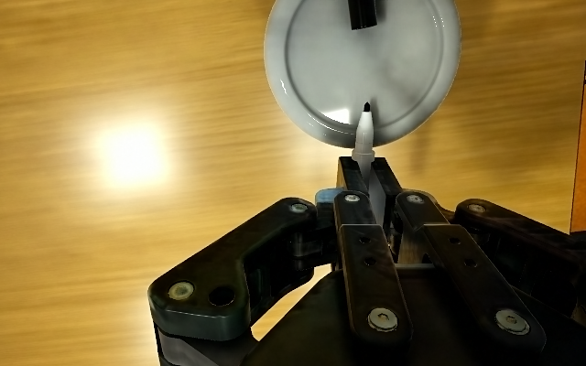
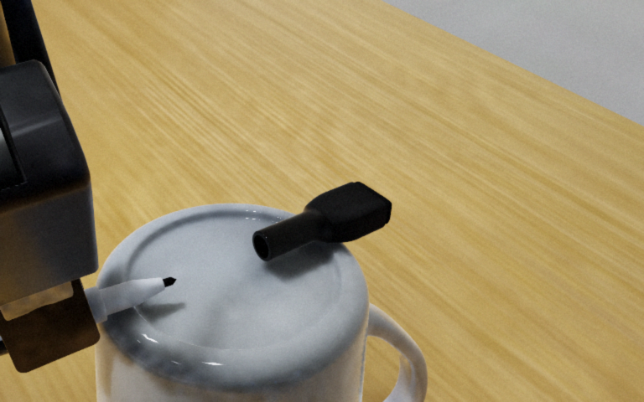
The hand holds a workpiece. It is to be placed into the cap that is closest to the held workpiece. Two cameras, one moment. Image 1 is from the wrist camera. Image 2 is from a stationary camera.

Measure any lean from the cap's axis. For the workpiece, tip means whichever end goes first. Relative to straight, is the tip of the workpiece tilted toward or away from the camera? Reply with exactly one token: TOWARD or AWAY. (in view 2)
TOWARD
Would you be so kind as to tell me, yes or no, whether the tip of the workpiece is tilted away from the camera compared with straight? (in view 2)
No
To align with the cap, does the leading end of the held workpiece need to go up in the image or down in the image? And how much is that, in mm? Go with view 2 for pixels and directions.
Down, 0.9 mm
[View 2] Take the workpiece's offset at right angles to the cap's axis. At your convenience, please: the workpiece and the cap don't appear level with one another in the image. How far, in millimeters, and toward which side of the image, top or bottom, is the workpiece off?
Toward the top, 0.9 mm
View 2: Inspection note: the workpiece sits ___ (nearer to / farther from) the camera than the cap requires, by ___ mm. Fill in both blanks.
Farther from, 2.2 mm
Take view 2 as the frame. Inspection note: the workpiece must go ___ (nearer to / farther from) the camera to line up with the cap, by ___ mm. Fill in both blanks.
Nearer to, 2.2 mm
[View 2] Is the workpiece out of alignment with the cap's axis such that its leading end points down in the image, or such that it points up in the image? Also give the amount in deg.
Down, 5.1°
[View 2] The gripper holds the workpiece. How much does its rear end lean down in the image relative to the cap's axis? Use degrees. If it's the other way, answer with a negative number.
-5.1
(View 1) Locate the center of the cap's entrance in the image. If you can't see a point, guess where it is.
(364, 27)
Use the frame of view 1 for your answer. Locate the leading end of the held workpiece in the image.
(367, 101)
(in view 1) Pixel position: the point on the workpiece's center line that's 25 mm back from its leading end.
(362, 160)
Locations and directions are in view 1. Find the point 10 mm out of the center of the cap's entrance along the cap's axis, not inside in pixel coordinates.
(367, 55)
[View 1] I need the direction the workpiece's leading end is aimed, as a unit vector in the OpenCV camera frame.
[0.01, -0.93, -0.37]
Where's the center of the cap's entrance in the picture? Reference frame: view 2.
(261, 246)
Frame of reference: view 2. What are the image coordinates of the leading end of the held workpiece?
(176, 279)
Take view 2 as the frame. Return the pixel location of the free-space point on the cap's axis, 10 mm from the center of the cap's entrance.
(233, 258)
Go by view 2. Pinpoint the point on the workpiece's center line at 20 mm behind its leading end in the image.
(105, 301)
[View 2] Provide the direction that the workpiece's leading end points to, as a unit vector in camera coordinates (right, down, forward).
[0.87, -0.26, 0.41]
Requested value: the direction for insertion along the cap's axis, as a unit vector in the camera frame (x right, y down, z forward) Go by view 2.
[0.76, -0.31, 0.57]
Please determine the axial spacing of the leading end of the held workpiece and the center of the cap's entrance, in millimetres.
27.8 mm
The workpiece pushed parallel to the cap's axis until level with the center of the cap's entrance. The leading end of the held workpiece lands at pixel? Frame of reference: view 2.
(256, 245)
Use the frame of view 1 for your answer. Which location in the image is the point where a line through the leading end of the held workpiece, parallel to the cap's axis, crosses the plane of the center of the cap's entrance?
(358, 29)
